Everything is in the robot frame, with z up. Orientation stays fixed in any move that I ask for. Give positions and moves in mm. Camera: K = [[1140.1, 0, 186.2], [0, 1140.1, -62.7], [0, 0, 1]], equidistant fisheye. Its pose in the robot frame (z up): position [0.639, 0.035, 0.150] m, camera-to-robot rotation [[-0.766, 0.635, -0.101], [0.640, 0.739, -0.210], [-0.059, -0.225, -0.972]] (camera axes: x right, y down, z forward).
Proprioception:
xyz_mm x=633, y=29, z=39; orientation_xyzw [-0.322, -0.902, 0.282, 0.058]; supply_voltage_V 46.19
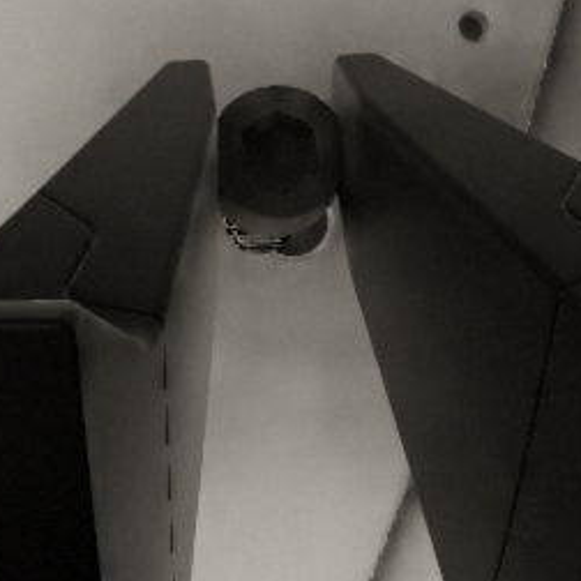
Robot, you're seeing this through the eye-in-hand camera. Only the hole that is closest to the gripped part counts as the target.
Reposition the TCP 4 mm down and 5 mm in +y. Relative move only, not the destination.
x=0, y=5, z=-4
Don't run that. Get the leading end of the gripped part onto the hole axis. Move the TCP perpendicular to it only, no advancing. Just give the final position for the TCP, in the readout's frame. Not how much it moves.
x=630, y=32, z=39
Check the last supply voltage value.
46.19 V
